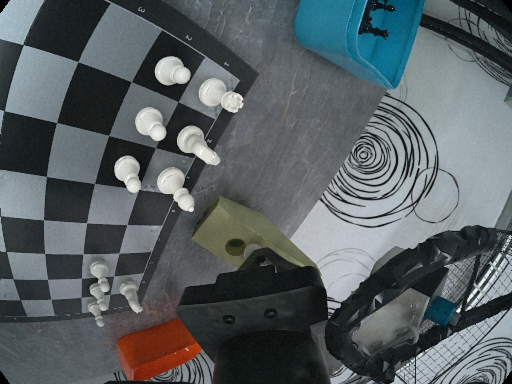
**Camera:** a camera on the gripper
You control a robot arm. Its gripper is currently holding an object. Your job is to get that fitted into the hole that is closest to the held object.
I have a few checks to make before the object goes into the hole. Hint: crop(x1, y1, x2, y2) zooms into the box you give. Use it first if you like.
crop(190, 200, 290, 300)
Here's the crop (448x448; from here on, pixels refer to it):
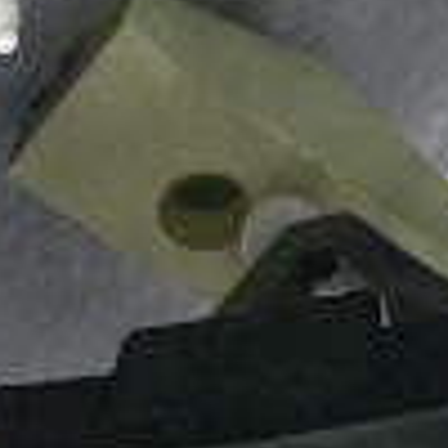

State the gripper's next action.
Tilt the object's rear end 25° left and 10° away from the camera, pivoting on its leading end. Shift the object 15 mm left and 2 mm toward the camera. Then slide it straight in.

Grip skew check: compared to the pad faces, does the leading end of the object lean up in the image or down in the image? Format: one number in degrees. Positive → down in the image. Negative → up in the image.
1

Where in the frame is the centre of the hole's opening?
[205, 213]

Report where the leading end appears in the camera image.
[276, 232]

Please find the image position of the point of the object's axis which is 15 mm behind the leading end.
[311, 257]

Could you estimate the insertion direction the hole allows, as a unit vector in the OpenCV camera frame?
[-0.08, -0.32, 0.95]

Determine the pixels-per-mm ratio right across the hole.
4.5

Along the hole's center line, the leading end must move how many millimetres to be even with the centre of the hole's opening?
6 mm

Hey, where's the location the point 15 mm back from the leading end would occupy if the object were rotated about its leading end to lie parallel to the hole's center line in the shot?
[280, 273]

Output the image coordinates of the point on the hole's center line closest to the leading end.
[205, 229]

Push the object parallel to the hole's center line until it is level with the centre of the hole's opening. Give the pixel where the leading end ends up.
[274, 216]
